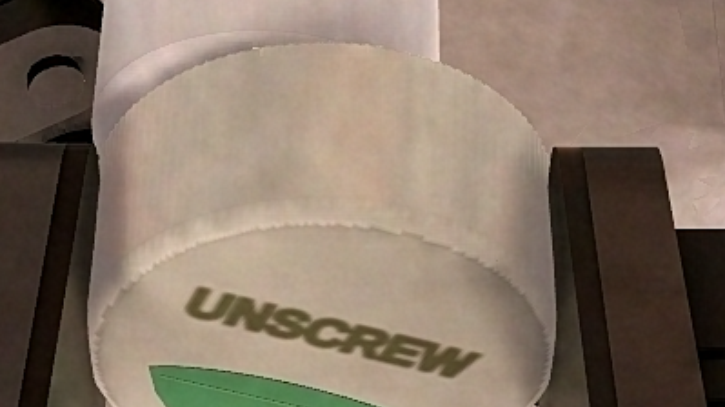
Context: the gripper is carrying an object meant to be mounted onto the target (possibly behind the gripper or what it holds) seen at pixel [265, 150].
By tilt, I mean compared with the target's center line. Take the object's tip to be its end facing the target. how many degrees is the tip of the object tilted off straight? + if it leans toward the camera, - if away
-5.4°

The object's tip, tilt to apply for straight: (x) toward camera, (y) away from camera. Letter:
x

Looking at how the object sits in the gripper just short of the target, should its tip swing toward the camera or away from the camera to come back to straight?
Its tip should swing 5.4° toward the camera.

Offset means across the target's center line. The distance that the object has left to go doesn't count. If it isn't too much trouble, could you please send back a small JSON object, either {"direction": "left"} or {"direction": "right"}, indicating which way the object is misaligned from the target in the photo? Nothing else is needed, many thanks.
{"direction": "right"}

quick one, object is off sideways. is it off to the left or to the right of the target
to the right
